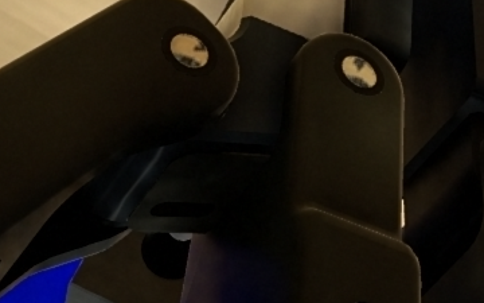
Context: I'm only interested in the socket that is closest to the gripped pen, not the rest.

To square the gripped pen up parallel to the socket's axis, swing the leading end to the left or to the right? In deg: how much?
Right, 14.6°
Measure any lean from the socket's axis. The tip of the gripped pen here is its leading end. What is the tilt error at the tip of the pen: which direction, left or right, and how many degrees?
Left, 14.6°
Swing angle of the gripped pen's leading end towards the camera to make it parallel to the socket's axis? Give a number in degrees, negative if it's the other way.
-15.5
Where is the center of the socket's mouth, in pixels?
[172, 249]
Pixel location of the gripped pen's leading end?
[178, 231]
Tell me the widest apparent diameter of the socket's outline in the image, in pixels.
62 px
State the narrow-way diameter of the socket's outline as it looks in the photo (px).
58 px
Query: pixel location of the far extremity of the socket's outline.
[180, 222]
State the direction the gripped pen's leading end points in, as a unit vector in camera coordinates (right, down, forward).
[-0.50, 0.71, 0.50]
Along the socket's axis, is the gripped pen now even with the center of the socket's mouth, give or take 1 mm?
No
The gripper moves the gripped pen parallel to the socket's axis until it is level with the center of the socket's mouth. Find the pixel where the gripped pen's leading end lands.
[172, 250]
